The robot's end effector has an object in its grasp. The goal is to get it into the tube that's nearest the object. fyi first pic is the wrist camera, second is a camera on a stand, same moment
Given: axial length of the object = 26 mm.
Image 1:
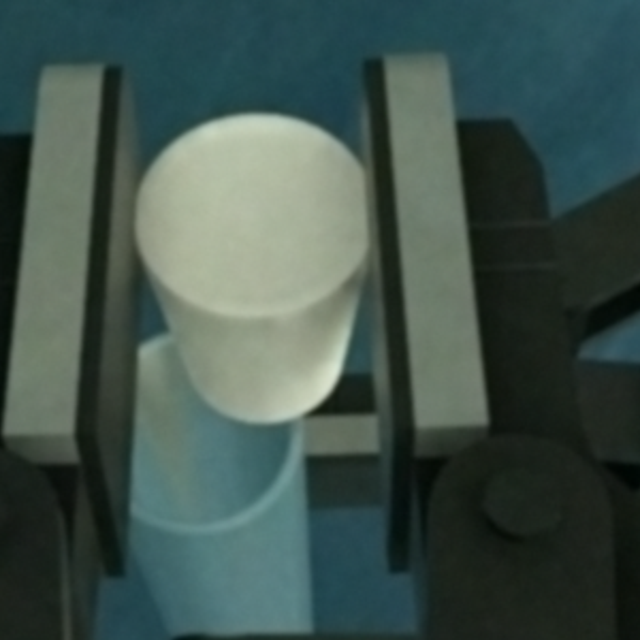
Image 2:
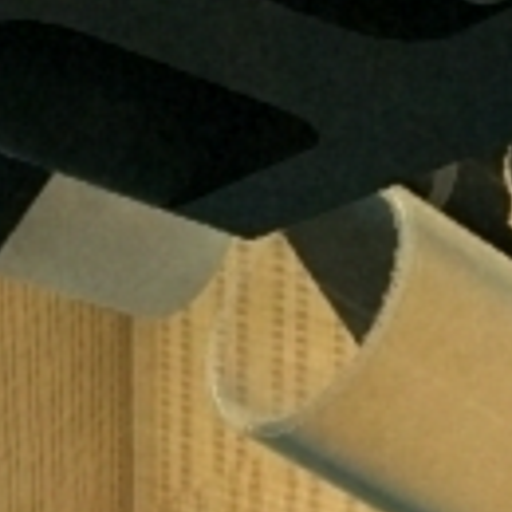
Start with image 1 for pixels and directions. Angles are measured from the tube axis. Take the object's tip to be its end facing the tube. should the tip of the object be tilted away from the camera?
yes
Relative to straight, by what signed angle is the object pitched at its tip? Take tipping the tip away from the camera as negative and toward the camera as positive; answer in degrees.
+9°
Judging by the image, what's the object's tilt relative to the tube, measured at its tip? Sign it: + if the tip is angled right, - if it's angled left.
-2°
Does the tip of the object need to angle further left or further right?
Further right
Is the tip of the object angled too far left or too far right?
Too far left
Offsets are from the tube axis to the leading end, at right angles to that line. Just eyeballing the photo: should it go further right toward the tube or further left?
It should go further left.
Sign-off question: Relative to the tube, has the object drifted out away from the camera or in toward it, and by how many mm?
Out away from the camera, 4.4 mm
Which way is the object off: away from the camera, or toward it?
away
